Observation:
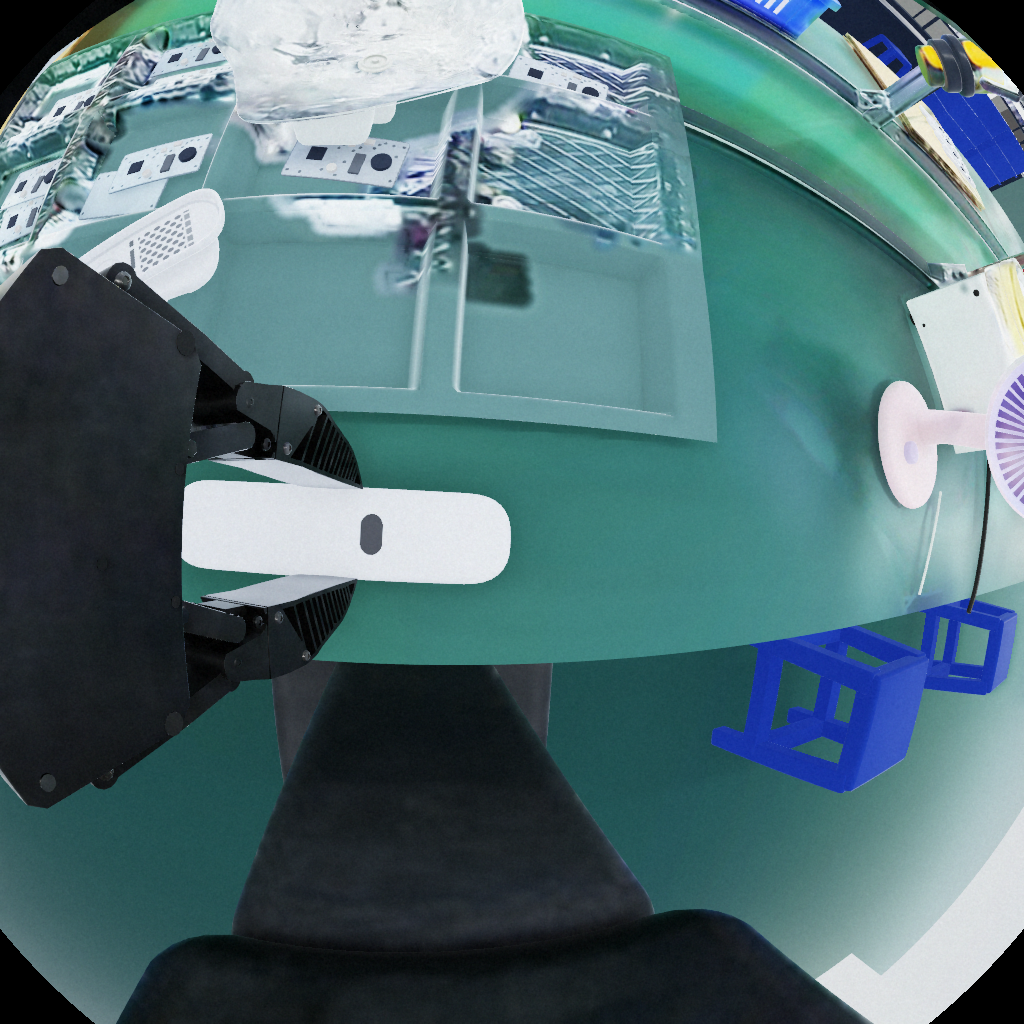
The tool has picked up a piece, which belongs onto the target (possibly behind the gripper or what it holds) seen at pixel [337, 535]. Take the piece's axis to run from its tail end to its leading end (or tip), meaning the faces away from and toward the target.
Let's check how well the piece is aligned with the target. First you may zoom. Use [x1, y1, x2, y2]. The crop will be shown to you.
[110, 200, 650, 740]
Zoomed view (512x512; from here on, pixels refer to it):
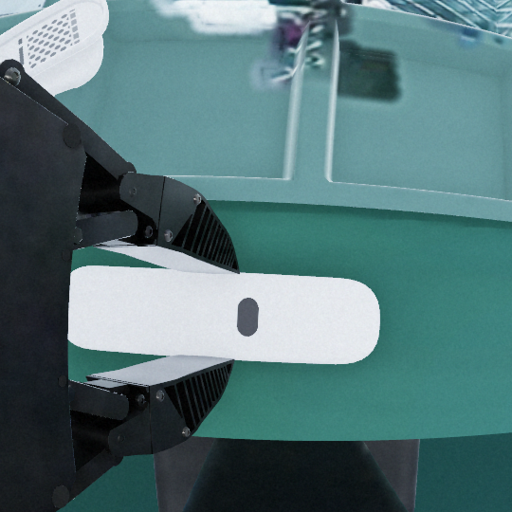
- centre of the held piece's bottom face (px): [209, 314]
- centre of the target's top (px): [215, 317]
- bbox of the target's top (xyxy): [67, 272, 379, 362]
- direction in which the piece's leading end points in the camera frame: [-0.21, 0.03, 0.98]
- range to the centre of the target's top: 19.9 cm
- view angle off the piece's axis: 11 degrees
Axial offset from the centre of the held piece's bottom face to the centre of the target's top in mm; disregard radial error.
Can't tell exactly from nearly end-on: probably 0 to 9 mm. A side view would settle it.
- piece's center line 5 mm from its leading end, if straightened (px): [207, 315]
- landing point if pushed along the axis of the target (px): [210, 314]
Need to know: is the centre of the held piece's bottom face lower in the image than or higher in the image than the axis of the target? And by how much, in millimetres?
1.5 mm higher
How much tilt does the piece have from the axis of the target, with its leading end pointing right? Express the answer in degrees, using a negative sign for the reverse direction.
1
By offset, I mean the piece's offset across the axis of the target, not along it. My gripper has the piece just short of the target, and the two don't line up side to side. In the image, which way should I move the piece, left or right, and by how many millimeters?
Right, 2.4 mm
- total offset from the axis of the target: 2.8 mm
